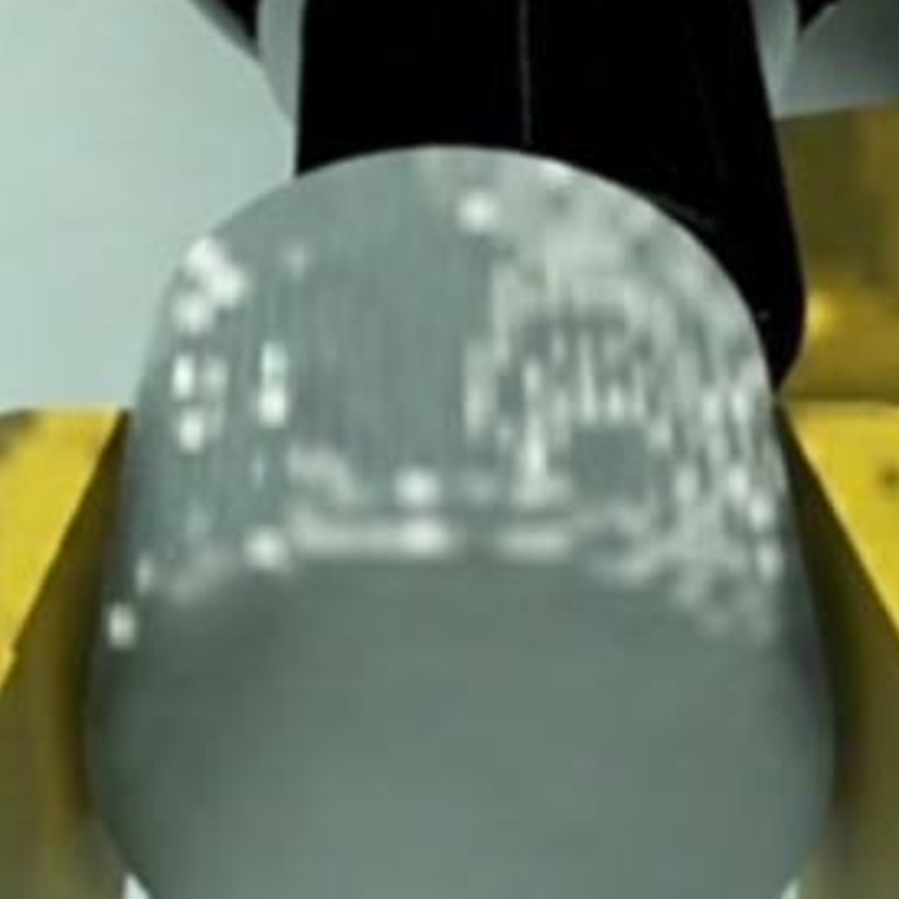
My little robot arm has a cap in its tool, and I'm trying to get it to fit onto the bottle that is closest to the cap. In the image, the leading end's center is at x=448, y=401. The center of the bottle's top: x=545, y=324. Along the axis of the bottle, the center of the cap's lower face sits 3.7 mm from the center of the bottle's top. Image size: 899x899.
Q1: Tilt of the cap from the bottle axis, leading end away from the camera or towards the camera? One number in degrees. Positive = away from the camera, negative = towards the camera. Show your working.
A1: If it were straight, the cap would be seen about 53° from end-on
It's seen about 43° from end-on
Its rear end leans 53 - 43 = 10° towards the camera, so its leading end points away from the camera
Answer: 10

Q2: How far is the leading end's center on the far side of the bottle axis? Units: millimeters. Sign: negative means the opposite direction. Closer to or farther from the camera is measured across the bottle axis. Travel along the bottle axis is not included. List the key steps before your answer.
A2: Leading end at x=448, y=401, bottle at x=545, y=324
Gap along the axis ≈ 3.7 mm
Pushed straight on, it lands at x=447, y=332
Its miss has a component of 5.8 px away from the camera
Scale that way ≈ 14.5 px/mm
Offset = 5.8 / 14.5 = 0.4 mm
Answer: 0.4

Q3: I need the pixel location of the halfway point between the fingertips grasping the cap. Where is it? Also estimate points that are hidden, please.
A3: x=450, y=508

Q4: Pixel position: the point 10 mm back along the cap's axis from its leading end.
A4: x=452, y=583

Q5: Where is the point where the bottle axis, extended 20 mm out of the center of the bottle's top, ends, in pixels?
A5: x=575, y=763

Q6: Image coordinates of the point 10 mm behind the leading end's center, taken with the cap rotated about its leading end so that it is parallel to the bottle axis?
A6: x=453, y=613
